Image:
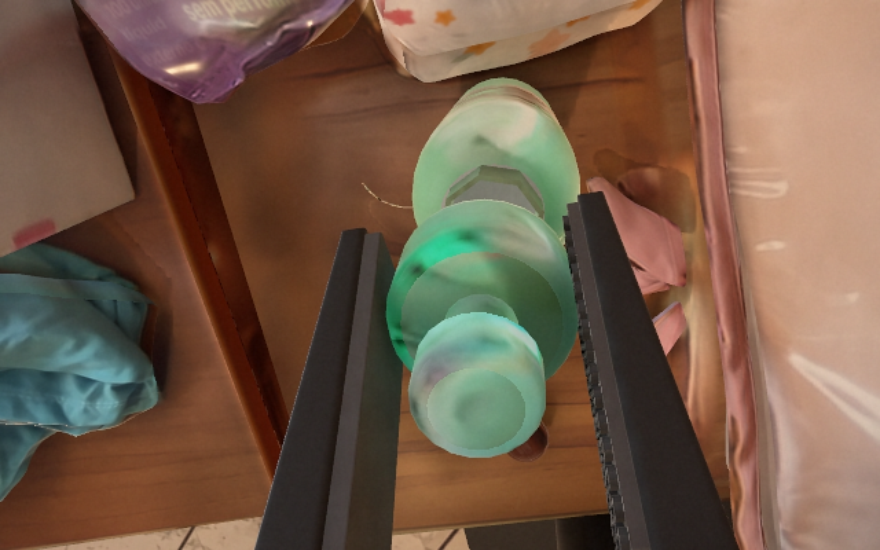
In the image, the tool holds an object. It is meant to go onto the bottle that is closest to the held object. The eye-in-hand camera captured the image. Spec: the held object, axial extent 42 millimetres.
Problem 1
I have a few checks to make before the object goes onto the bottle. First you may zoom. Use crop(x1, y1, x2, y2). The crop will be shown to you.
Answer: crop(240, 100, 610, 470)
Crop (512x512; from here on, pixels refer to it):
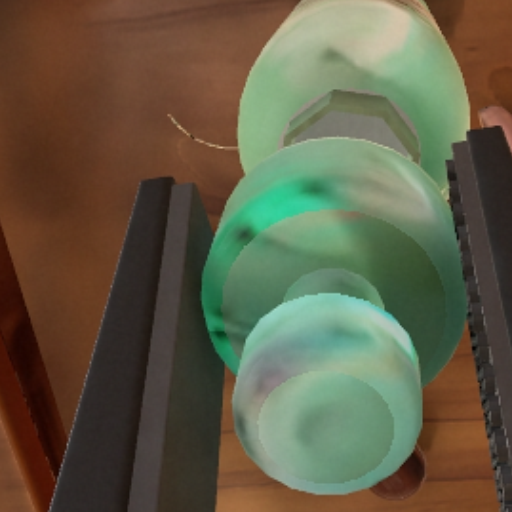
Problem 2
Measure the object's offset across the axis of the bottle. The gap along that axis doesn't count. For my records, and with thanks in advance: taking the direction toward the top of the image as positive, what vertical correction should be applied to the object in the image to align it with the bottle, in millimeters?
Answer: -3.3 mm
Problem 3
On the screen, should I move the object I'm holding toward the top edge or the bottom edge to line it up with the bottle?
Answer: bottom
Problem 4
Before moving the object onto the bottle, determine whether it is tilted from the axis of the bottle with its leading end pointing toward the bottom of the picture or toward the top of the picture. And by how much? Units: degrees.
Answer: Up, 5°
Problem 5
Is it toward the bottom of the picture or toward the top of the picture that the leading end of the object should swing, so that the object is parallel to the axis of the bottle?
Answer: Down
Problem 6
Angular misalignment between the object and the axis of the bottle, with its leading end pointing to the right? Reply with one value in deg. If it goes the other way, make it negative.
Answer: -1
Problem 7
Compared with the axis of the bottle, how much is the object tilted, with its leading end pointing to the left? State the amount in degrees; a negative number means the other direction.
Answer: 1
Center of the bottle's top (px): (347, 172)
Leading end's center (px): (336, 250)
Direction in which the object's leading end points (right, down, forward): [0.08, -0.42, 0.91]
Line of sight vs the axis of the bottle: 15°
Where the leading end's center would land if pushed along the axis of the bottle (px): (349, 156)
